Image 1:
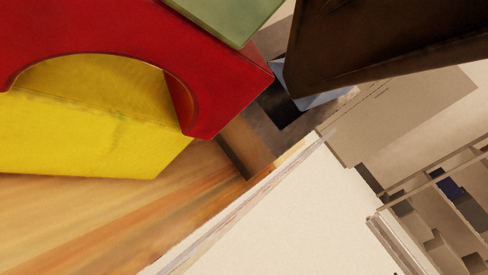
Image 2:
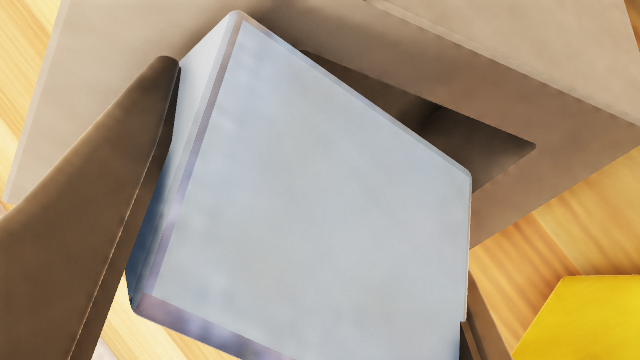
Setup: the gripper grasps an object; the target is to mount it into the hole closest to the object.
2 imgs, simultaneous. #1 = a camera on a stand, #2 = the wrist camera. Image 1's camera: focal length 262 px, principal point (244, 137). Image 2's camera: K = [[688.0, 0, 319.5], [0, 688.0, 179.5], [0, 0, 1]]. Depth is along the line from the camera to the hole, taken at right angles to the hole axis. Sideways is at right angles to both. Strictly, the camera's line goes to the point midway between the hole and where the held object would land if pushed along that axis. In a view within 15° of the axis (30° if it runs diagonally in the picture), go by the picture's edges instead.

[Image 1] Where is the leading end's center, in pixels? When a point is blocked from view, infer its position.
(306, 79)

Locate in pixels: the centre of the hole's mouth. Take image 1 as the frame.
(283, 88)

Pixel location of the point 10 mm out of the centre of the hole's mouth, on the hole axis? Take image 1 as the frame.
(292, 76)

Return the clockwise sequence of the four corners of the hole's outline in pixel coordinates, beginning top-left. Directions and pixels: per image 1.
(238, 79), (285, 51), (325, 97), (280, 131)

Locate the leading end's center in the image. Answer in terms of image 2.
(282, 148)

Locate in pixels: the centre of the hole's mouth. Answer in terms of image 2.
(355, 169)

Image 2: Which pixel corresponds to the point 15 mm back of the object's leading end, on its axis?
(249, 272)

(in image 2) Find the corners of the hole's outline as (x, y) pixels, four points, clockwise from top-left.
(298, 47), (540, 145), (392, 250), (192, 190)

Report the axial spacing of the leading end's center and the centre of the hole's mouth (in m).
0.0031

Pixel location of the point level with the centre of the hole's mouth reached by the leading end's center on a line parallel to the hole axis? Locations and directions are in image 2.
(283, 125)

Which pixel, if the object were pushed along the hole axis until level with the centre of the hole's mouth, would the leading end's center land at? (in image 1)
(303, 83)

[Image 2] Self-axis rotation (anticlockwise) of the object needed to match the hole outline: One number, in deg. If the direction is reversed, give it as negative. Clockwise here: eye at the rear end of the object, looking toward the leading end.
+10

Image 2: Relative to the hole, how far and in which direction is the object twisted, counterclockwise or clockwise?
It's twisted 10° clockwise.

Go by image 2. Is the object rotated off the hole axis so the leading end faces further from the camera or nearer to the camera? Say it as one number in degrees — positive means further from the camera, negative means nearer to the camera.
0

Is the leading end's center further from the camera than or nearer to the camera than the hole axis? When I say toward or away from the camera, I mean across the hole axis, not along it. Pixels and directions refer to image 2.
nearer

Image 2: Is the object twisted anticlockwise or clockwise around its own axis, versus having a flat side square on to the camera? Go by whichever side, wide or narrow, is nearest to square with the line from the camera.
clockwise
